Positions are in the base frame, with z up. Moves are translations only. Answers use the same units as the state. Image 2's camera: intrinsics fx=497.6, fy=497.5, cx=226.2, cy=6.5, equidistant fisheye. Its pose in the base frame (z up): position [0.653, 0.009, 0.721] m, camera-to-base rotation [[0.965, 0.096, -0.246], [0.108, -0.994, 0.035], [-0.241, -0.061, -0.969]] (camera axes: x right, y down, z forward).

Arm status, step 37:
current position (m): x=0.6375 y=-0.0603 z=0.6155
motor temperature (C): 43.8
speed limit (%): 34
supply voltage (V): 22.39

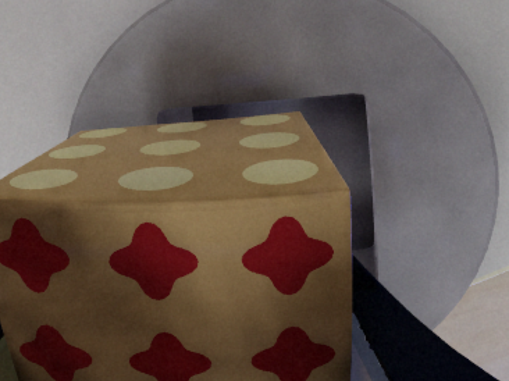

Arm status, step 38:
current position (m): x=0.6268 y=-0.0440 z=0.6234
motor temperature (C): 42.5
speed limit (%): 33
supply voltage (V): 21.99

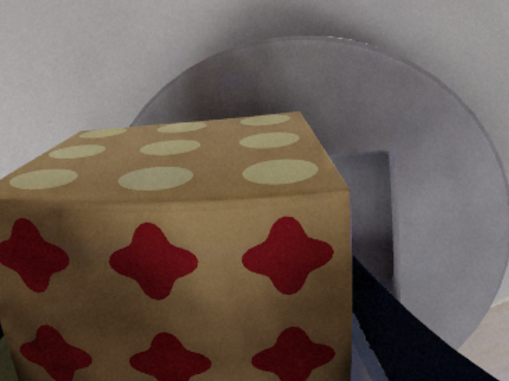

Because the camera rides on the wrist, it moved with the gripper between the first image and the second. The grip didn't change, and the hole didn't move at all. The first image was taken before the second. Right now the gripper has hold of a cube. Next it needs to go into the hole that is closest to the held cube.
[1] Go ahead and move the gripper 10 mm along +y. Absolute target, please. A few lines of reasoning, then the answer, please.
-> Now at x=0.6268 y=-0.0440 z=0.6234
Move by x=0.0000 y=0.0100 z=0.0000
x: 0.6268 + 0.0000 = 0.6268
y: -0.0440 + 0.0100 = -0.0340
z: 0.6234 + 0.0000 = 0.6234
Answer: x=0.6268 y=-0.0340 z=0.6234
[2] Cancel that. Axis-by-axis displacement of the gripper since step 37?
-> x=-0.0107 y=0.0163 z=0.0079
